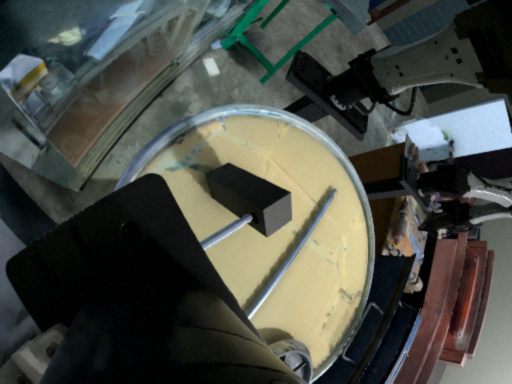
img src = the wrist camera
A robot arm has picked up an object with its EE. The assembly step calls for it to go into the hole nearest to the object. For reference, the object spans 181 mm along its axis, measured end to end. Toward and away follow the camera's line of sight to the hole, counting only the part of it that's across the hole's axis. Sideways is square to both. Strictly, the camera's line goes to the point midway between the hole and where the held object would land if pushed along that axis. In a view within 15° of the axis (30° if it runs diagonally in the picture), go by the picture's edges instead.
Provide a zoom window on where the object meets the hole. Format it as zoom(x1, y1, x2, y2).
zoom(190, 160, 290, 260)
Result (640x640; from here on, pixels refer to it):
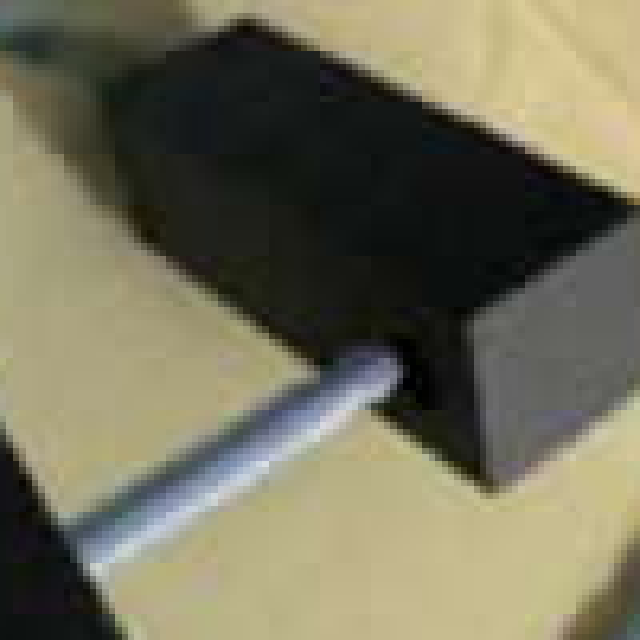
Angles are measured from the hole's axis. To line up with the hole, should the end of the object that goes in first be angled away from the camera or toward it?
away
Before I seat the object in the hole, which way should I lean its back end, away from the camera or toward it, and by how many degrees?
Toward the camera, by 7 degrees.
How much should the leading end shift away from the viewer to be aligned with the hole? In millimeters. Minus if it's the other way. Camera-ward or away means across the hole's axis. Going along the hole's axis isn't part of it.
3
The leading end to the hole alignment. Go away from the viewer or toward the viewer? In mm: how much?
away, 3 mm
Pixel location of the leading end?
(388, 360)
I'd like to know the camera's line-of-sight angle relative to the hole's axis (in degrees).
64°
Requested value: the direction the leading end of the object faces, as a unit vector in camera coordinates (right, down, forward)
[0.79, -0.47, 0.39]
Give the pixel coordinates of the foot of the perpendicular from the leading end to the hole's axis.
(391, 381)
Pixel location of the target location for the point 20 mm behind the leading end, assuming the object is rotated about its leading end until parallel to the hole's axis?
(254, 444)
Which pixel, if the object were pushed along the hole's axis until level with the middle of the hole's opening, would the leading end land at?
(408, 348)
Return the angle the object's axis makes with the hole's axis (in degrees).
7°
